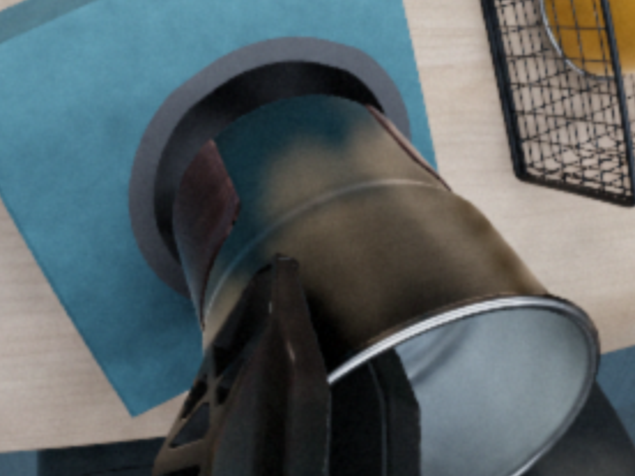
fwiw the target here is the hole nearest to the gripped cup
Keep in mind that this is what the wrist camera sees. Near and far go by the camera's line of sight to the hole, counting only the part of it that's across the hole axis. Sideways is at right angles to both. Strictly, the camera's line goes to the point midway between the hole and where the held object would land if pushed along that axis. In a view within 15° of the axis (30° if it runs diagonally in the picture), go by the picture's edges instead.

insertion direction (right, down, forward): [-0.41, -0.39, 0.82]
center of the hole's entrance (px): [279, 182]
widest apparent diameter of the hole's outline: 259 px
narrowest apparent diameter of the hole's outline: 209 px
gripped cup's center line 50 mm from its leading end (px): [365, 328]

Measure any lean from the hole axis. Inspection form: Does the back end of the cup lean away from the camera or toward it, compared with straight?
The back end leans 4° away from the camera.

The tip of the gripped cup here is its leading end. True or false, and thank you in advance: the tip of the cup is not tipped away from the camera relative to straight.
True
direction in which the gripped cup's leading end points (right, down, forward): [-0.33, -0.52, 0.79]
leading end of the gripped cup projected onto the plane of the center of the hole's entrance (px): [277, 181]

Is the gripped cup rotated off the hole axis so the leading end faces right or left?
right

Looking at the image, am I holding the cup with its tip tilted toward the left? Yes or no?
No
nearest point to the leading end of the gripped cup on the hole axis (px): [294, 198]
